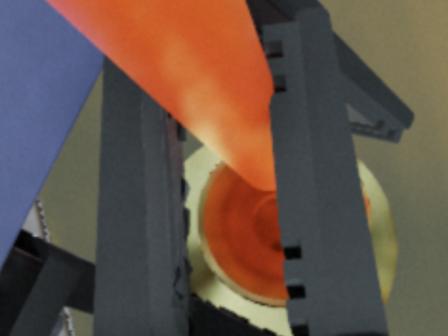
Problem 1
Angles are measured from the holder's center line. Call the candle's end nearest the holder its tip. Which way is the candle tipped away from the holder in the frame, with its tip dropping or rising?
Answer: rising
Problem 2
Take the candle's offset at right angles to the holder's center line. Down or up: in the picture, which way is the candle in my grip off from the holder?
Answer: up
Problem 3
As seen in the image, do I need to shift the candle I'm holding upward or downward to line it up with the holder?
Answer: downward
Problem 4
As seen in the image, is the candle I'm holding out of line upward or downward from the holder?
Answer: upward
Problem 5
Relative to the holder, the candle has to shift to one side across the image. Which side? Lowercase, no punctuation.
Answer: right
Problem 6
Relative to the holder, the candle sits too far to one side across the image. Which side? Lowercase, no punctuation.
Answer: left
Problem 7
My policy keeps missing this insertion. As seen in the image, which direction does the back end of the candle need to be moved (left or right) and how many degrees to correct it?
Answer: Right, 5 degrees
